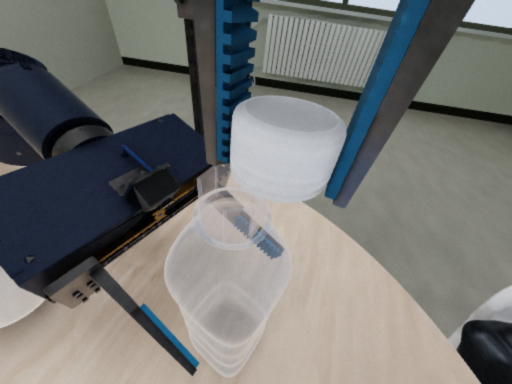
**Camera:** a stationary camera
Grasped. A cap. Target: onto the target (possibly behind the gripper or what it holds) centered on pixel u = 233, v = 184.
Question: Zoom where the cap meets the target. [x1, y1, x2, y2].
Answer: [150, 50, 420, 320]
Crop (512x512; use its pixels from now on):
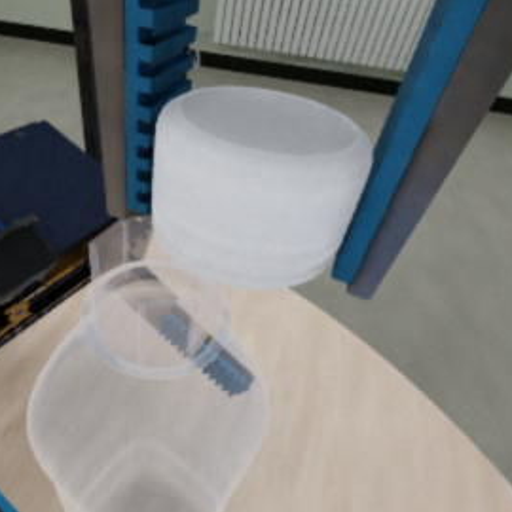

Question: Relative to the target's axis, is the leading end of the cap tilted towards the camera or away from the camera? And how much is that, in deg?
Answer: Towards, 5°

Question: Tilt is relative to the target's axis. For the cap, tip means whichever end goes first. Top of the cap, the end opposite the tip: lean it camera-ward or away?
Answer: Camera-ward

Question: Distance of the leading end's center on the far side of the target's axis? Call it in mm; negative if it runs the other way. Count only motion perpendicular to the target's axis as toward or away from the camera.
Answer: 0

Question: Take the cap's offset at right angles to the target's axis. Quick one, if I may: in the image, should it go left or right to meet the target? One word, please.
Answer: left

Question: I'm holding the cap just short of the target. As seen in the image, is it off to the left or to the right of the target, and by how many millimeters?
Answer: To the right, 15 mm
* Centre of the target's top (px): (158,255)
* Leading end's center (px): (241,236)
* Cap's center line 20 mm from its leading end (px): (265,128)
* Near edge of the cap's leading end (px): (241,295)
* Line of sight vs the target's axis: 47°
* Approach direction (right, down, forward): [-0.10, 0.71, 0.70]
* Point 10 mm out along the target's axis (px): (160,214)
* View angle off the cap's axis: 56°
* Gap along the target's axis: 8 mm
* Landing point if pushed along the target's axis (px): (234,265)
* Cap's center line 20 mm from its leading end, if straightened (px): (264,132)
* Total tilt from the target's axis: 5°
